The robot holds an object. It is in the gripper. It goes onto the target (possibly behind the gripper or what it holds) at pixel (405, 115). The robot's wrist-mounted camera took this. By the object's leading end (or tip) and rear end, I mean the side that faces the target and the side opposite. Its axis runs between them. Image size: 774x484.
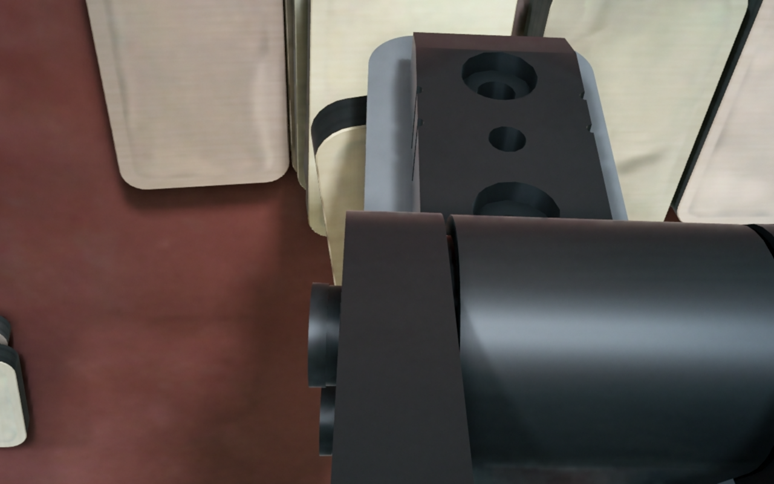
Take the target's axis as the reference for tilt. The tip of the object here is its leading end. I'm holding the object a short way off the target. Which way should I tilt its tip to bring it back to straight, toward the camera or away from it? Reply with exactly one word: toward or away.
away
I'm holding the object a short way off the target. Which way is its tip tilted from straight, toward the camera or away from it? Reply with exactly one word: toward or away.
toward
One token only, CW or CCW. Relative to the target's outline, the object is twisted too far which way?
CCW
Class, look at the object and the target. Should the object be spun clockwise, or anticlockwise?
clockwise
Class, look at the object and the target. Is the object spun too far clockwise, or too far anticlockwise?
anticlockwise
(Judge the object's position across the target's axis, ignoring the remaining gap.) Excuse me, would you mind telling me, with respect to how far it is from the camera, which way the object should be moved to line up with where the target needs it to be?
Farther from the camera
